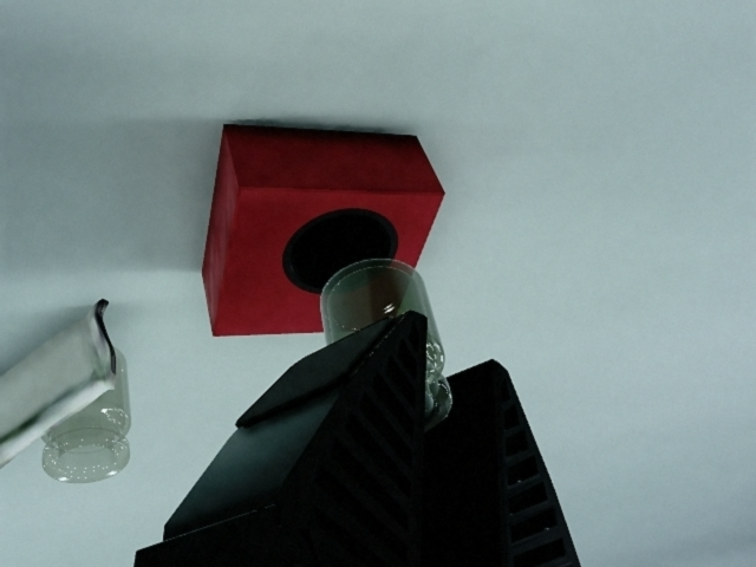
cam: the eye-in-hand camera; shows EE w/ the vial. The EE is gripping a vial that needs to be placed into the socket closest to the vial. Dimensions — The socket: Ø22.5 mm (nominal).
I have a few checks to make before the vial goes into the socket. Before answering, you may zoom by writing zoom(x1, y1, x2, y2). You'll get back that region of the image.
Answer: zoom(240, 130, 470, 360)
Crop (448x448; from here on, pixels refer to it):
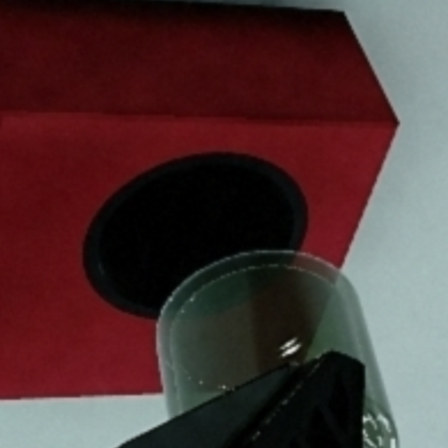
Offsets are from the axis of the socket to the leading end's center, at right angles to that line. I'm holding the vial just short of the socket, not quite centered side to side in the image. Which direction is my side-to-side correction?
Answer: Leftward.
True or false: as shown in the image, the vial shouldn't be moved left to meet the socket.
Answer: False
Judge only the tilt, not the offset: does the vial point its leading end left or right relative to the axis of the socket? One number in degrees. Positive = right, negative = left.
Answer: 6
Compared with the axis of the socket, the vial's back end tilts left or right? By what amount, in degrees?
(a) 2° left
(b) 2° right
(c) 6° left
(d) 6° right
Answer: c
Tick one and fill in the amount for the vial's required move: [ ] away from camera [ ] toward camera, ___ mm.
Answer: Away from camera, 2.5 mm
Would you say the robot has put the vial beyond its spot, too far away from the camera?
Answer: No
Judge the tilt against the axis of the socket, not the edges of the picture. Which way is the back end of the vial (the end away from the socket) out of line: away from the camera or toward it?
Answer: Toward it
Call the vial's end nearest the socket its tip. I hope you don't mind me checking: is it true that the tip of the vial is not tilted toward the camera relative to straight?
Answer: Yes
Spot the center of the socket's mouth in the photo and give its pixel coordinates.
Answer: (197, 240)
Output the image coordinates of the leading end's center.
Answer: (258, 322)
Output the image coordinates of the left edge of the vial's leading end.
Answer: (158, 350)
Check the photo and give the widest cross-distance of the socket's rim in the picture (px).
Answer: 201 px
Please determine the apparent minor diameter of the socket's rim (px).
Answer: 138 px
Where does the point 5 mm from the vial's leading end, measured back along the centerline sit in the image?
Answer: (266, 358)
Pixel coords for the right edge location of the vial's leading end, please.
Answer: (358, 295)
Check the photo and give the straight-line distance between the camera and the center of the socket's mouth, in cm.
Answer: 17.2 cm
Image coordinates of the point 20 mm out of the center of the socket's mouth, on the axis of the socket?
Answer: (242, 374)
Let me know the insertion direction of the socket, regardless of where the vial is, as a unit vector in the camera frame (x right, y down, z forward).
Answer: [-0.27, -0.71, 0.65]
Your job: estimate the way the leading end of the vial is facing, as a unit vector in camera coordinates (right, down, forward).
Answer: [-0.16, -0.70, 0.69]
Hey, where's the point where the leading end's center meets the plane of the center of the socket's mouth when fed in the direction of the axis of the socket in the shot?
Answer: (219, 215)
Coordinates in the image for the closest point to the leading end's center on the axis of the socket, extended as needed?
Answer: (233, 347)
